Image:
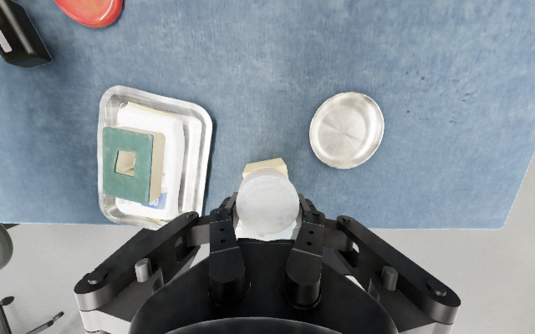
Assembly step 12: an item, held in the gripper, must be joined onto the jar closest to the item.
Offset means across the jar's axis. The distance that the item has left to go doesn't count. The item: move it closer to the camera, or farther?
Farther
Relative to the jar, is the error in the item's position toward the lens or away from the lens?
Toward the lens
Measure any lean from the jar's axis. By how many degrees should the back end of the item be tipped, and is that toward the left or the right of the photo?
3°, toward the right.
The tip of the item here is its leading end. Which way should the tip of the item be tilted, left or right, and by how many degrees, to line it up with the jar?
Left, 3 degrees
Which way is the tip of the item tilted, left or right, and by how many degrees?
Right, 3 degrees
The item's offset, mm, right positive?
2.5 mm
